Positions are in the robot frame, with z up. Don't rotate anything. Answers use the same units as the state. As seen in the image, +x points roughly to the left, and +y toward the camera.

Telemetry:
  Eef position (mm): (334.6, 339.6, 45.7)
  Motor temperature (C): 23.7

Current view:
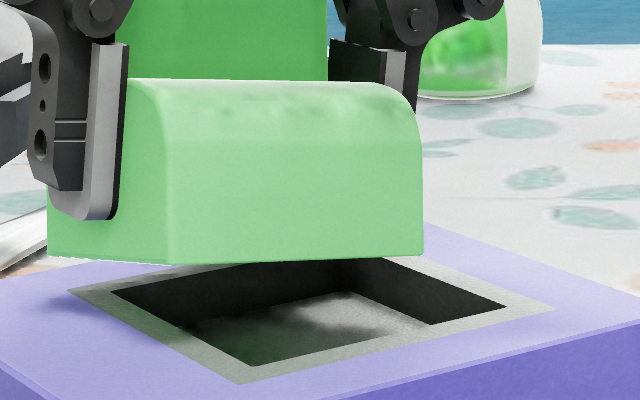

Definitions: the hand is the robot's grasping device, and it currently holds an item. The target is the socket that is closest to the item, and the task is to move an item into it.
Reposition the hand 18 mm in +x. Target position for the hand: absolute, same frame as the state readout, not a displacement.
(352.6, 339.6, 45.7)
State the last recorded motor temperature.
23.7 C
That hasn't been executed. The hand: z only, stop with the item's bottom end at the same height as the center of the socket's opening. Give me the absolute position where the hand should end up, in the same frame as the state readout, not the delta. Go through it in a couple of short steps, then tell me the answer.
Now at (334.6, 339.6, 45.7)
Move by (0.0, 0.0, -10.3)
x: 334.6 + 0.0 = 334.6
y: 339.6 + 0.0 = 339.6
z: 45.7 - 10.3 = 35.4
=> (334.6, 339.6, 35.4)
